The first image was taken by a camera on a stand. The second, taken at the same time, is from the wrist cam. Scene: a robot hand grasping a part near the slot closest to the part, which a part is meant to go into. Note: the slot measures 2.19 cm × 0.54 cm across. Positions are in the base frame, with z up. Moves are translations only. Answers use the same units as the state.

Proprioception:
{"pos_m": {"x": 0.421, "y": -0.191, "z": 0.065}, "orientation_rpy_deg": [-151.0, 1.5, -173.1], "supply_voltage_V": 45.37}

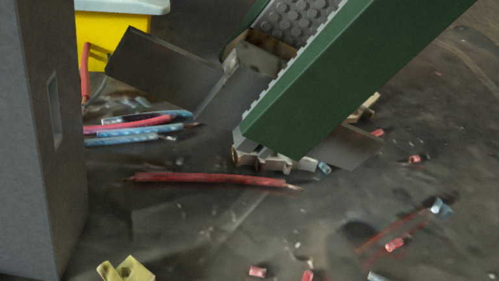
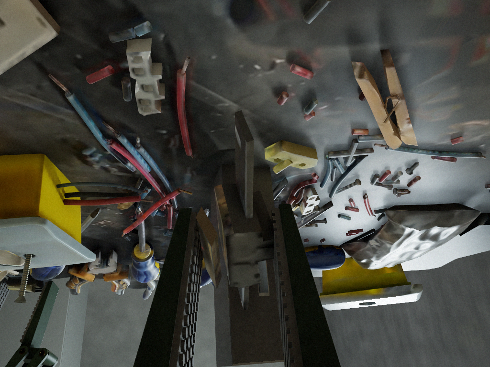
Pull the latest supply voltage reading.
45.37 V
